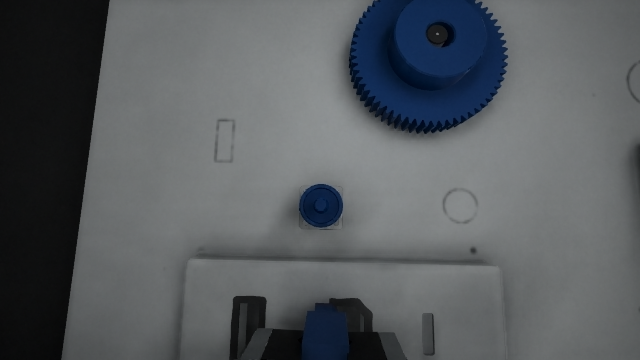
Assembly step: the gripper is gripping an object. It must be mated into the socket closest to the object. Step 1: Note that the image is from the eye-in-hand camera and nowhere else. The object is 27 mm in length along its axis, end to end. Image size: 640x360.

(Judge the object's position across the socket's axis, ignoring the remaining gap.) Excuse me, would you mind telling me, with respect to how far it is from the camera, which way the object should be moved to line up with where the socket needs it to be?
Farther from the camera
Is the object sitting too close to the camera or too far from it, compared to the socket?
Too close
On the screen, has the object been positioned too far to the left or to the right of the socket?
It has been positioned too far to the left.
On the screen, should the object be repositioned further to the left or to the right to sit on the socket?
It should be repositioned further to the right.
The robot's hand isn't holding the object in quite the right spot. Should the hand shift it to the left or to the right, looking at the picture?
It should shift it to the right.
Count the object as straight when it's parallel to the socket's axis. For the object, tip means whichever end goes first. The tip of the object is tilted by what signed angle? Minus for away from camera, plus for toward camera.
+7°
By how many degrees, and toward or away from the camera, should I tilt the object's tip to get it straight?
7 degrees, away from the camera.
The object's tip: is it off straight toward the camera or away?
Toward, by 7°.
